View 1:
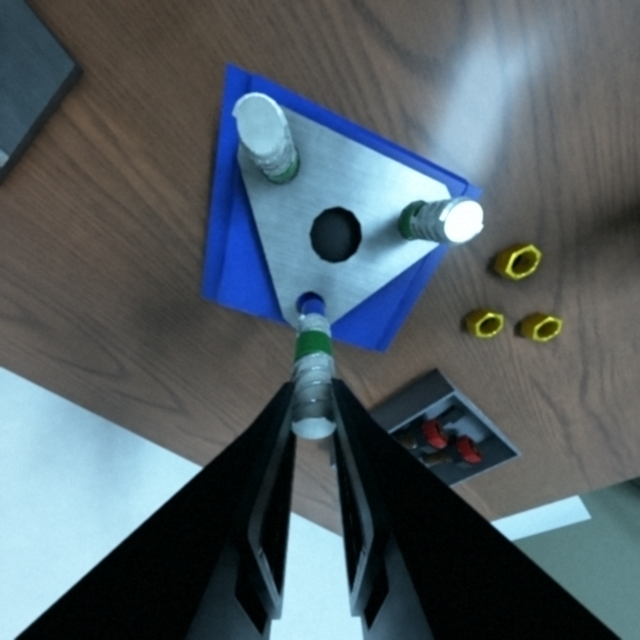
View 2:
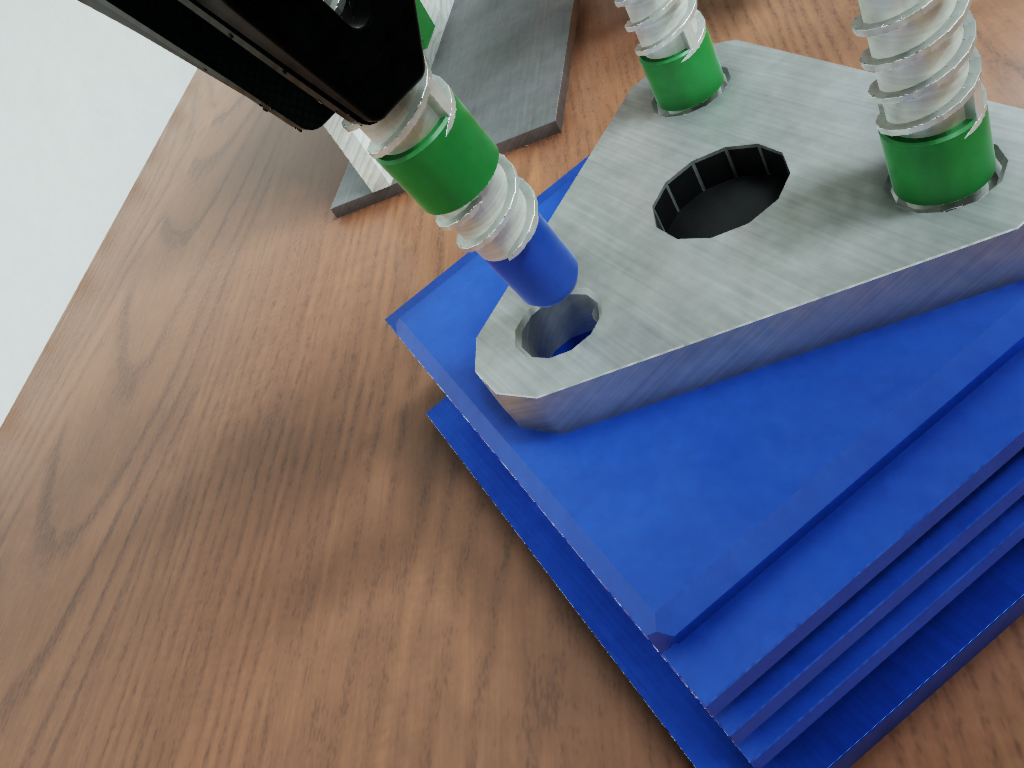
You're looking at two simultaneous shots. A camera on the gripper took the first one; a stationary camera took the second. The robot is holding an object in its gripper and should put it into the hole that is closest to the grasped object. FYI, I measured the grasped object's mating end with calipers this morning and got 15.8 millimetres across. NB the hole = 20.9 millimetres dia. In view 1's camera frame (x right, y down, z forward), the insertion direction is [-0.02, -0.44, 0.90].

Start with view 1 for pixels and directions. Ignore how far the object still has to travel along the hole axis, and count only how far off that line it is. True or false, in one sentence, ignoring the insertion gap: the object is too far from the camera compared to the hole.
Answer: False, it is not too far from the camera.

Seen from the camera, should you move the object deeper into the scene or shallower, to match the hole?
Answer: Deeper

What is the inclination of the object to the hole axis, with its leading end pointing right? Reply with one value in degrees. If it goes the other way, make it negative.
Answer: -1

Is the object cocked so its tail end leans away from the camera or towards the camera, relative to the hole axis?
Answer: Away

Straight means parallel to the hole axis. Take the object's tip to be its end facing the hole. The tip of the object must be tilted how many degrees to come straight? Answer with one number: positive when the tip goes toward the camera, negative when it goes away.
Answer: -9°
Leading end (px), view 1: [313, 306]
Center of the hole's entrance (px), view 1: [310, 305]
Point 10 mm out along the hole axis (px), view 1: [310, 310]
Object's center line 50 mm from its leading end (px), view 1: [313, 358]
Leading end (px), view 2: [554, 285]
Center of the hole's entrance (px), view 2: [557, 322]
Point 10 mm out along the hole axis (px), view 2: [539, 293]
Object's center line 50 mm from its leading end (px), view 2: [426, 140]
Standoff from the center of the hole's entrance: 10.0 mm
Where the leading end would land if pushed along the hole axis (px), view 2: [572, 314]
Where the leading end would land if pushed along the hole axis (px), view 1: [313, 301]

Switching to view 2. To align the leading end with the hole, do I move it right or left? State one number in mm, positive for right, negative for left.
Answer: -4.2
